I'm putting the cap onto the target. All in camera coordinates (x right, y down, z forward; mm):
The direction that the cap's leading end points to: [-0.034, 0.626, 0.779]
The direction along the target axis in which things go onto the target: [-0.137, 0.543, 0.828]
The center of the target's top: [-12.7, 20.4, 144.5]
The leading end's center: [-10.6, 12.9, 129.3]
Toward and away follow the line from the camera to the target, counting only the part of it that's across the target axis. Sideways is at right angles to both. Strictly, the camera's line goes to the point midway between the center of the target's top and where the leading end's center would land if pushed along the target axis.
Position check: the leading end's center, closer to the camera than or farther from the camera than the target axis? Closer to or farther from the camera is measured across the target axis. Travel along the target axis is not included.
closer

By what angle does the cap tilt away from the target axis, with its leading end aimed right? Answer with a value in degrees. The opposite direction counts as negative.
6

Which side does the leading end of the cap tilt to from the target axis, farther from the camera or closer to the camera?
closer
